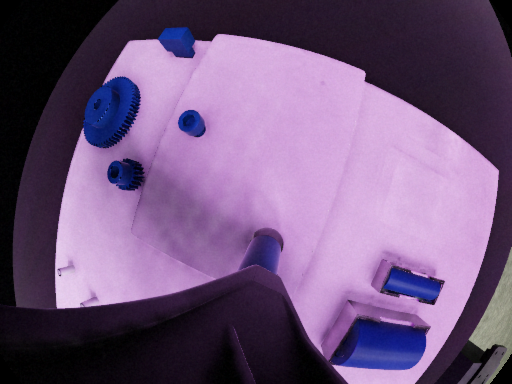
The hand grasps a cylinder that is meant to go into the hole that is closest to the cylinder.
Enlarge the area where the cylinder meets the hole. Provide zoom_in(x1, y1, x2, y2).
zoom_in(200, 190, 300, 290)
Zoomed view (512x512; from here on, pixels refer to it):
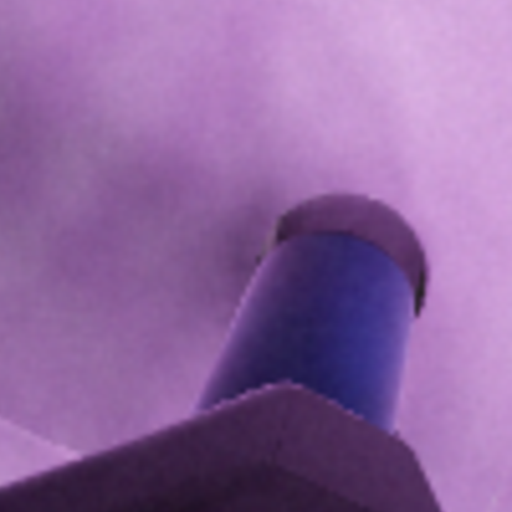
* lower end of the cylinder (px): (332, 302)
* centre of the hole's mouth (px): (341, 276)
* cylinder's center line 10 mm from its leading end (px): (316, 354)
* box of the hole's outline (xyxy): [257, 193, 425, 357]
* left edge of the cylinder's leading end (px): (251, 298)
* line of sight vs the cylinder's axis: 28.8 deg

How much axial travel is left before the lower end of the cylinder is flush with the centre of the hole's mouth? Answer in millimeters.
Can't tell exactly from nearly end-on: roughly 0 to 10 mm. A side view would settle it.
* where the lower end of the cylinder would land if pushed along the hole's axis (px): (336, 290)

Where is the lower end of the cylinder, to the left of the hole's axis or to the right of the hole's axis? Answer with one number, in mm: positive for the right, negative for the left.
-1

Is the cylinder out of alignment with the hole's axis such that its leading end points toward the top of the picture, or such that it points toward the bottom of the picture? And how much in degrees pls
15.4 deg up

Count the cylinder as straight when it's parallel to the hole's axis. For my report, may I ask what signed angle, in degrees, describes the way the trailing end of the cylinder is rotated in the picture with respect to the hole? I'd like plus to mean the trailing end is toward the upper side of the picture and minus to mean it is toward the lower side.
-15.4°

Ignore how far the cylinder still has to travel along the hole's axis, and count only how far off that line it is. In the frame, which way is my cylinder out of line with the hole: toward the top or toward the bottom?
bottom

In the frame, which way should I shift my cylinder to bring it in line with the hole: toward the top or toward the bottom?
top

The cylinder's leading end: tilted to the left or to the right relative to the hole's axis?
right
